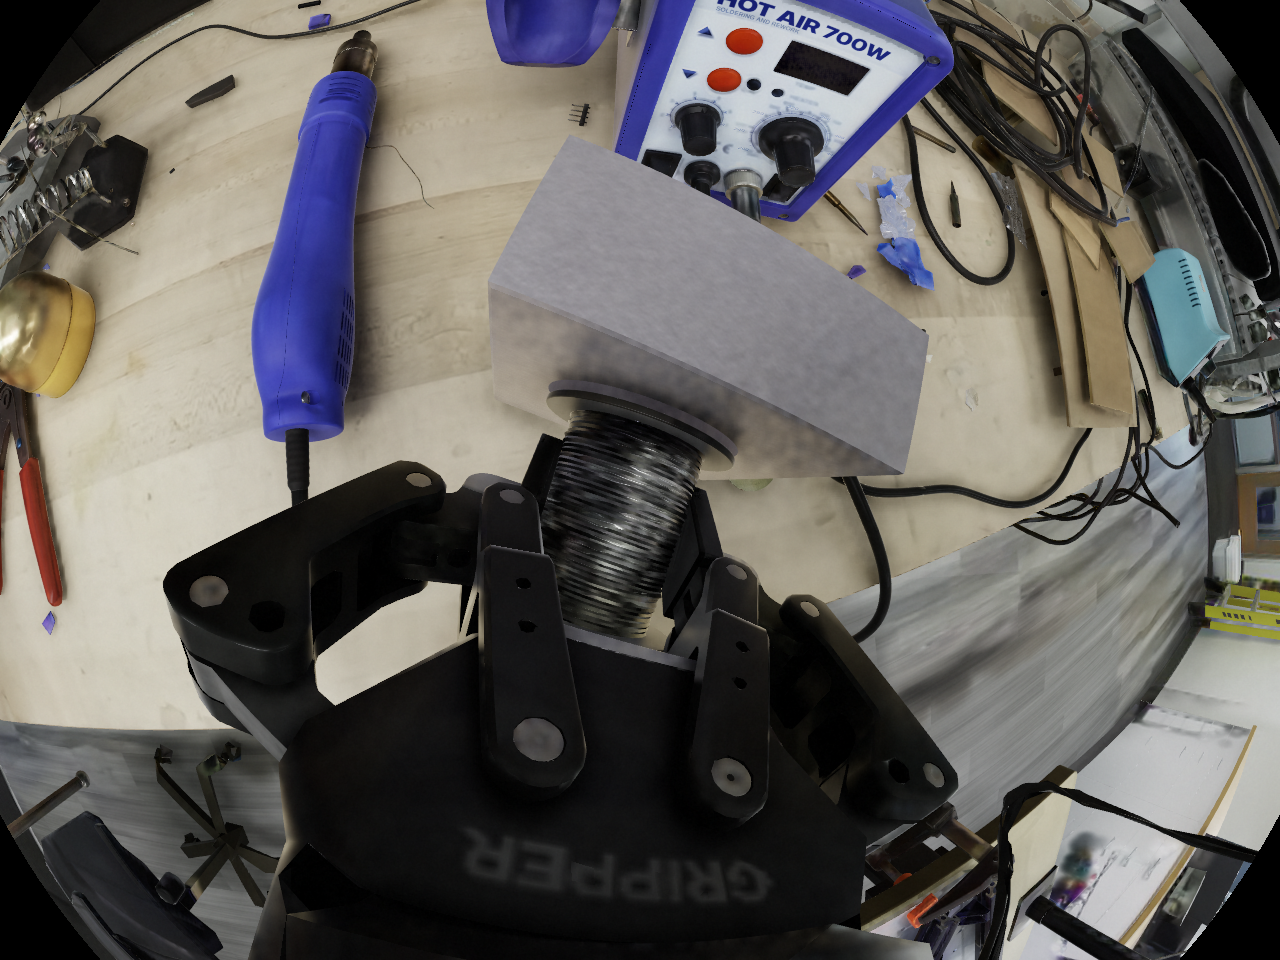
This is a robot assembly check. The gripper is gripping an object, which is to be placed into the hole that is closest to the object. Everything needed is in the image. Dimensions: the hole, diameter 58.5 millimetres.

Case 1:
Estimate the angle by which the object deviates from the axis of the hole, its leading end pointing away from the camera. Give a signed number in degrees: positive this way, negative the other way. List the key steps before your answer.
If it were straight, the object would be seen about 79° from end-on
It's seen about 78° from end-on
Its back end leans 79 - 78 = 1° closer to the camera, so its leading end points farther from the camera
Answer: 1

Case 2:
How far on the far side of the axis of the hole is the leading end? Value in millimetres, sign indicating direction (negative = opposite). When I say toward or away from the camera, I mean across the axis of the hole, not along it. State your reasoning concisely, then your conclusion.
Leading end at x=640, y=430, hole at x=642, y=422
Gap along the axis ≈ 3.6 mm
Pushed straight in, it lands at x=644, y=418
Its miss has a component of 4.8 px closer to the camera
Scale that way ≈ 0.75 px/mm
Offset = 4.8 / 0.75 = 6.4 mm
Answer: -6.4

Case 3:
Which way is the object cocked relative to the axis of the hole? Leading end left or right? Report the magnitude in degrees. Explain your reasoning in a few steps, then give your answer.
Leading end at x=640, y=430
50 mm back along its center line: x=580, y=600
If it were straight, that would be at x=580, y=600
The difference has a component of 0.1 px left
At about 3.64 px/mm, that's 0.1 / 3.64 = 0.0 mm
Its back end leans asin(0.0 / 50) = 0° that way
Answer: 0°
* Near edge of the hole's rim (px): x=650, y=397
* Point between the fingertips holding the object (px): x=613, y=488
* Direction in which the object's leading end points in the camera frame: [0.33, -0.94, 0.11]
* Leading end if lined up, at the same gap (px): x=638, y=434
